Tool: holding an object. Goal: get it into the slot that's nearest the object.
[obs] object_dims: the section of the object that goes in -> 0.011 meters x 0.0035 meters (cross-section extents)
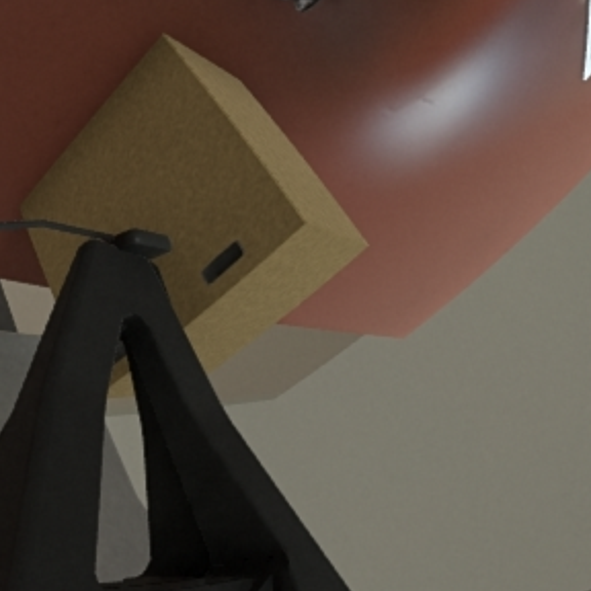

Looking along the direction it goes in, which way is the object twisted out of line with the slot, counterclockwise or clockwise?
It's twisted 22° clockwise out of line.

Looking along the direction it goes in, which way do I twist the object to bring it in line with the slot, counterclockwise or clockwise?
Twist it 22° counterclockwise.

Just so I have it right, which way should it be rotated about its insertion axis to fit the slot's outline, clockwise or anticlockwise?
Anticlockwise

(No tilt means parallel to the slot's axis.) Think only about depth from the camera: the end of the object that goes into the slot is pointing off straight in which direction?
Toward the camera

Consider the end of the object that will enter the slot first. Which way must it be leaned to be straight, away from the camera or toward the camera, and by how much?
Away from the camera, 3°
